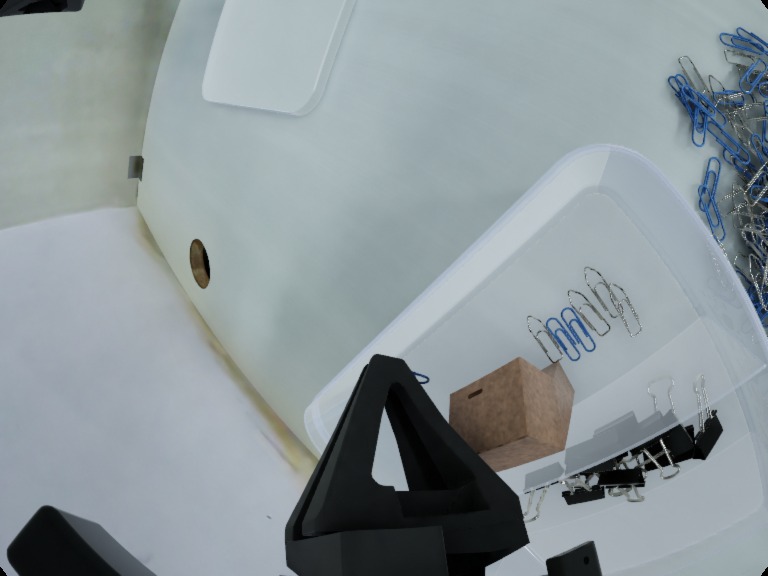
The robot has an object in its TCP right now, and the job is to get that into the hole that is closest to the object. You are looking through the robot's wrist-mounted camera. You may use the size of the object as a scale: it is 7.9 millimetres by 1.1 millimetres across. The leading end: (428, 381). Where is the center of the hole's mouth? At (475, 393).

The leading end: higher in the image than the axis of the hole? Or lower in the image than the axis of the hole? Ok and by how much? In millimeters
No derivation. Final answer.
4.6 mm lower
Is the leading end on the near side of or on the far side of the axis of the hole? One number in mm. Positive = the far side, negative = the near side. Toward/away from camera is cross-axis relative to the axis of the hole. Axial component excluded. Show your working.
Leading end at (428, 381), hole at (475, 393)
Gap along the axis ≈ 20.2 mm
Pushed straight in, it lands at (460, 397)
Its miss has a component of 11.7 px to the far side
Scale that way ≈ 1.32 px/mm
Offset = 11.7 / 1.32 = 8.9 mm
So: 8.9
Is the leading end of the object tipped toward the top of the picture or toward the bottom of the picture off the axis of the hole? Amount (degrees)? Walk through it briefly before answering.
Leading end at (428, 381)
10 mm back along its center line: (408, 375)
If it were straight, that would be at (411, 373)
The difference has a component of 3.1 px toward the bottom of the picture
At about 2.28 px/mm, that's 3.1 / 2.28 = 1.4 mm
Its tail end leans asin(1.4 / 10) = 8° that way, so its leading end points toward the top of the picture
So: 8° up
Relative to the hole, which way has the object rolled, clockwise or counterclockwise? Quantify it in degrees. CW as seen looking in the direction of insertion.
3° clockwise
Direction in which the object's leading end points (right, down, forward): [0.90, 0.37, 0.21]
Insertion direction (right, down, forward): [0.81, 0.50, 0.29]
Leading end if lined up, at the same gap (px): (443, 377)
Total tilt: 10°
